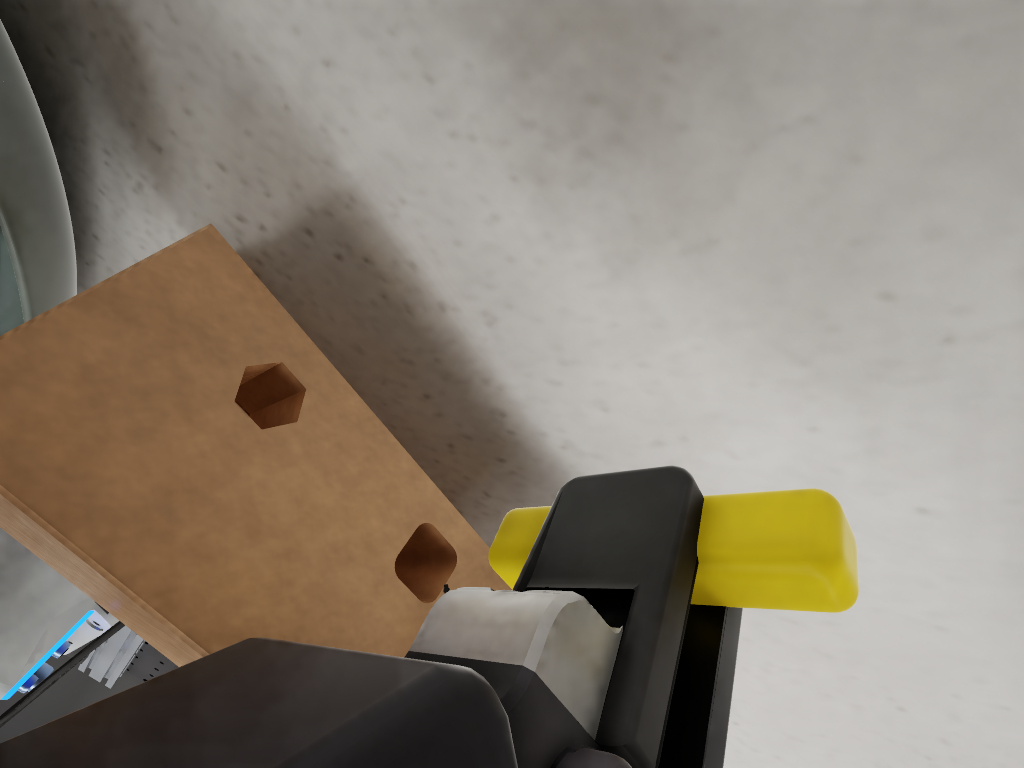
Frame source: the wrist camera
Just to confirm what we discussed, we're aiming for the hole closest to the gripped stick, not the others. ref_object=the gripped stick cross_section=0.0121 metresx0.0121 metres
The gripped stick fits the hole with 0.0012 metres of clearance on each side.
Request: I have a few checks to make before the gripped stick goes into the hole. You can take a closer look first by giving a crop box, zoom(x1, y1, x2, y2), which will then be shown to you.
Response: zoom(270, 238, 800, 768)
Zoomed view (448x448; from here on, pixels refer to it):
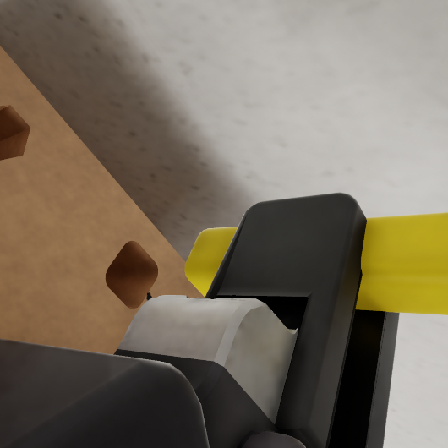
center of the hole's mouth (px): x=133, y=274
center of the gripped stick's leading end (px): x=202, y=264
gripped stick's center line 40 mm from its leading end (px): x=397, y=263
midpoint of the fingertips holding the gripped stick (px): x=323, y=240
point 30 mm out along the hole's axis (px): x=213, y=274
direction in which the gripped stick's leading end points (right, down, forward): [-0.77, 0.19, 0.62]
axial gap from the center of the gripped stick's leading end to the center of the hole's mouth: 34.5 mm
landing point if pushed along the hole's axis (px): x=107, y=266
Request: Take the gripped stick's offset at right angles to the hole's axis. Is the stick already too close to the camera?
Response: Yes
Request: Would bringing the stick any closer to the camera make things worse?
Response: Yes
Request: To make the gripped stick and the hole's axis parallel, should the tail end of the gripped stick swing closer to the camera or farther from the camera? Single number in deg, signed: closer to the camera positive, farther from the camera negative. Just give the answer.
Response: 4.9
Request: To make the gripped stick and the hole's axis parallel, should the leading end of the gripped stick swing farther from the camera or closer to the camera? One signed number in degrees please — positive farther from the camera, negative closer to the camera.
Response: 4.9
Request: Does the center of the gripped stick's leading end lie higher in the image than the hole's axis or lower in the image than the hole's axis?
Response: higher
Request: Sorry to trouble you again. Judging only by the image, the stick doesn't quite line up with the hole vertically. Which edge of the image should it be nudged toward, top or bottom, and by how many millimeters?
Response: Bottom, 2.0 mm
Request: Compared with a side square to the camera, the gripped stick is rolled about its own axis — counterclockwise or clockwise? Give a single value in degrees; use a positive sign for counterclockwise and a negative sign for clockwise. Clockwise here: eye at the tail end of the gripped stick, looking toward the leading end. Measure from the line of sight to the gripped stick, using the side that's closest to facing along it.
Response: -34.6
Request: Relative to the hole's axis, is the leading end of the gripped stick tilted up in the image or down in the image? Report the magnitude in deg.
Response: up, 0.5 deg
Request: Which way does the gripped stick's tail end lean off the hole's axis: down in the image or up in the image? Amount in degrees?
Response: down, 0.5 deg
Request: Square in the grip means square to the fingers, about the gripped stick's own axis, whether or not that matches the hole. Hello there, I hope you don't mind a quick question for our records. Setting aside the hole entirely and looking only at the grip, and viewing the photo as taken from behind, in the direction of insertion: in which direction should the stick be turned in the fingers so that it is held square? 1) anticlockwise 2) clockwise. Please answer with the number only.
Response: 2
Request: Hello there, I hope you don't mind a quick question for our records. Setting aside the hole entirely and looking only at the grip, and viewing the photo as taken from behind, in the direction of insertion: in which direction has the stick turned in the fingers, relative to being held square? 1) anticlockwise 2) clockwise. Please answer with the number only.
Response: 1
